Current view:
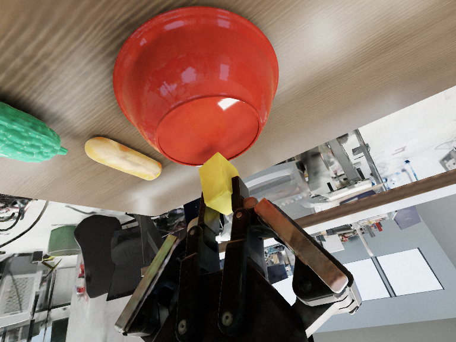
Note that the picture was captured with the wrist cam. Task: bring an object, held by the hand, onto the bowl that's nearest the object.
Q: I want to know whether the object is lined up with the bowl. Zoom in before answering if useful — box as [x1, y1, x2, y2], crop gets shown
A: [120, 60, 290, 230]
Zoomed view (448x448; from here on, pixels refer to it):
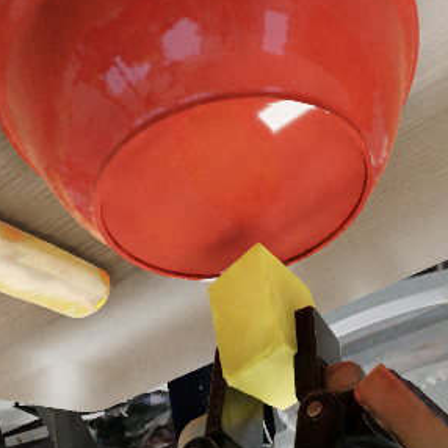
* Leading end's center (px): [260, 287]
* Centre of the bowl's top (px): [238, 205]
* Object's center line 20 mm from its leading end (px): [271, 335]
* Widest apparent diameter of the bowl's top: 267 px
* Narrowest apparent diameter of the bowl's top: 169 px
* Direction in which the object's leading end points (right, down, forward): [-0.22, -0.83, 0.51]
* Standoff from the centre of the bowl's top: 21.9 mm
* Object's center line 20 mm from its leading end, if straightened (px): [271, 337]
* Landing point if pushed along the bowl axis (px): [249, 238]
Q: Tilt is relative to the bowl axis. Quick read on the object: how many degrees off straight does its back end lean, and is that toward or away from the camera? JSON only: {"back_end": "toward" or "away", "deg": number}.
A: {"back_end": "toward", "deg": 3.9}
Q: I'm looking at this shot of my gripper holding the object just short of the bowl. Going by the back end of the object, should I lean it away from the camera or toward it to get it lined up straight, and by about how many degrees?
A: Away from the camera, 3.9°
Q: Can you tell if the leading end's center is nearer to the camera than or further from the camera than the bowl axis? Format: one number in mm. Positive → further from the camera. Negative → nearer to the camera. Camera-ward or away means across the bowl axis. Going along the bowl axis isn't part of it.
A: 21.1
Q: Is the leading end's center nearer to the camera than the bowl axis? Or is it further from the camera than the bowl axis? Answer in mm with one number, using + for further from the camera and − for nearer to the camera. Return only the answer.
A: 21.1
